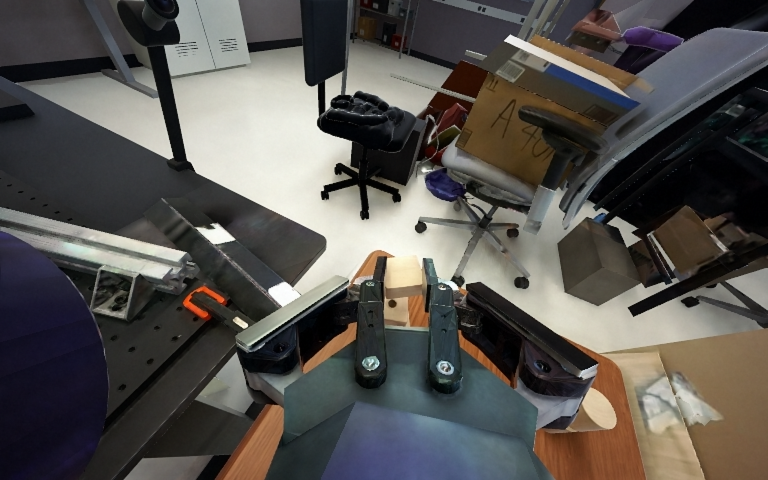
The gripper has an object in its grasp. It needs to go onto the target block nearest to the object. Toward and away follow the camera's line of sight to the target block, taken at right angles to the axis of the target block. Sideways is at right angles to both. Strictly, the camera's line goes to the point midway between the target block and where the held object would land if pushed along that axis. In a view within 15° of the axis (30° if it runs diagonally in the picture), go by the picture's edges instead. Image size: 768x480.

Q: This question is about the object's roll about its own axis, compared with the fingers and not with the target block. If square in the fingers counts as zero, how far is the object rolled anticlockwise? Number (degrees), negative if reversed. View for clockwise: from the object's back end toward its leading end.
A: 12
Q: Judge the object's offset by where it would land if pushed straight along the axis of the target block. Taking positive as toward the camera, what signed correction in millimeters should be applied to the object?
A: +2 mm
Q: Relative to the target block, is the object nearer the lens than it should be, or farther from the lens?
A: Farther
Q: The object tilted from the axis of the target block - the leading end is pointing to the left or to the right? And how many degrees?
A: right, 11°
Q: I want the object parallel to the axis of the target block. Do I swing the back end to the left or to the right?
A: right
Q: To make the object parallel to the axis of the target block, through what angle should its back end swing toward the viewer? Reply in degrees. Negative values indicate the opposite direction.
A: 0
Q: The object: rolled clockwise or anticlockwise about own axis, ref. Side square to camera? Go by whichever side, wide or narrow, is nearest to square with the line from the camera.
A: anticlockwise
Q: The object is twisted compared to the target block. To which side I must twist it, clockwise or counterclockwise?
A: Clockwise
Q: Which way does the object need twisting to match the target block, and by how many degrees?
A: Clockwise, 12°
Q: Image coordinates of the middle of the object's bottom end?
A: (401, 281)
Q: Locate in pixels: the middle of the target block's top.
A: (392, 303)
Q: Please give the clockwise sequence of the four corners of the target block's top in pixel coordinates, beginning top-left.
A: (377, 286), (408, 291), (408, 322), (374, 317)
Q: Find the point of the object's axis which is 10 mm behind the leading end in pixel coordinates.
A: (401, 274)
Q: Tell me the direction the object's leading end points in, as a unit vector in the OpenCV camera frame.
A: [0.02, 0.72, 0.70]
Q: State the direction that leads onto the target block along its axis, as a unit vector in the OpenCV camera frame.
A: [-0.17, 0.65, 0.74]
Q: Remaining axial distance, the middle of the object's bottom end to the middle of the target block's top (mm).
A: 35 mm
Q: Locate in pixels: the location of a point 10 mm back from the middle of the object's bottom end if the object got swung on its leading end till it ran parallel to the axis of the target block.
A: (404, 275)
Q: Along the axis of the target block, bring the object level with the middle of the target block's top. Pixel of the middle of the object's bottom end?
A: (392, 302)
